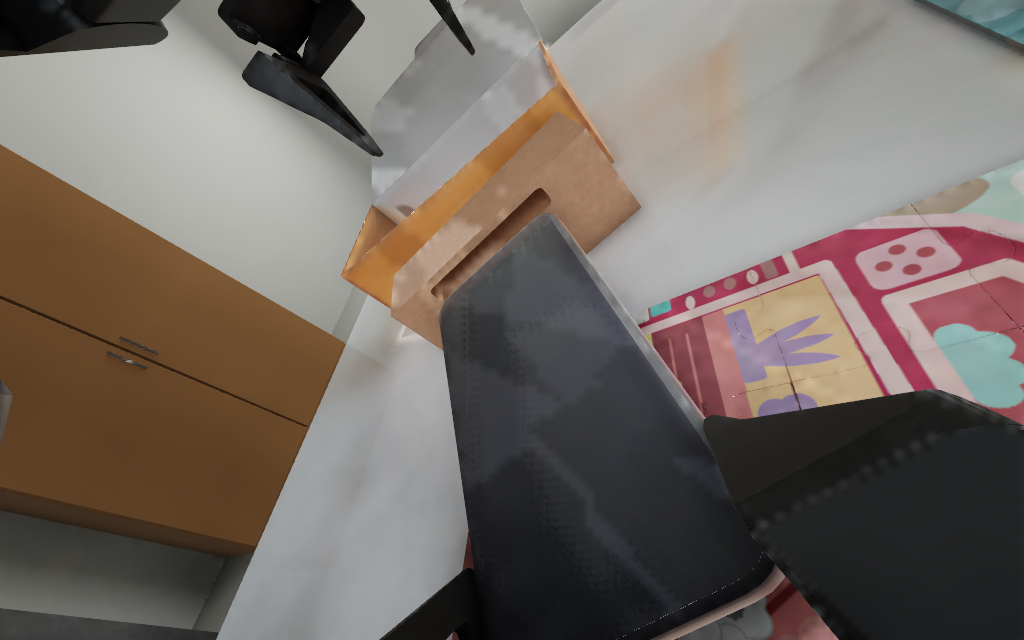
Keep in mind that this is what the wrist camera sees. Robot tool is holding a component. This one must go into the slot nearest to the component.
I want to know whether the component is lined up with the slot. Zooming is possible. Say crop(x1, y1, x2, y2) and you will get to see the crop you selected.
crop(220, 60, 800, 640)
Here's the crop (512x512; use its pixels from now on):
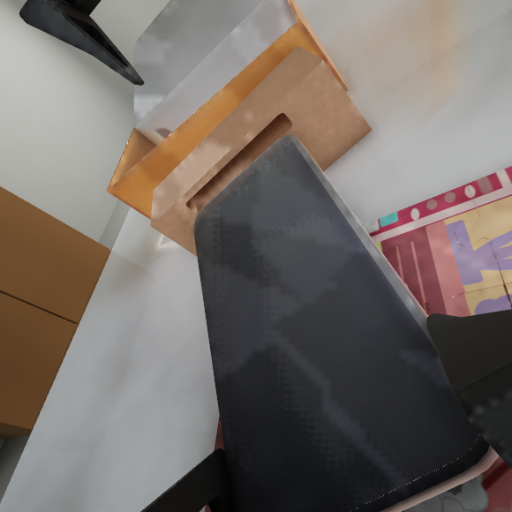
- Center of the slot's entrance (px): (237, 166)
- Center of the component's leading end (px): (242, 179)
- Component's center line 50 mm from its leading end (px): (261, 228)
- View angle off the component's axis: 32.7°
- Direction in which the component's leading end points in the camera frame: [-0.22, -0.62, 0.76]
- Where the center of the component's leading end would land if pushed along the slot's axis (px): (241, 175)
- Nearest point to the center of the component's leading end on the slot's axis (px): (238, 170)
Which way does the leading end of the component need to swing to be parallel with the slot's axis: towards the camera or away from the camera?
Away
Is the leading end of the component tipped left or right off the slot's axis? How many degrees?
Left, 0.8°
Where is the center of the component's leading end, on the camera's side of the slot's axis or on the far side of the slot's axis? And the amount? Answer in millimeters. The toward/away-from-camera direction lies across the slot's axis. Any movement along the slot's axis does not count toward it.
Far side, 6.8 mm
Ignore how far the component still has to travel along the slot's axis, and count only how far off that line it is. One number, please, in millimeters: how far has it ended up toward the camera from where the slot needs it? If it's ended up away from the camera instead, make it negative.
-6.8 mm
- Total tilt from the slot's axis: 3.7°
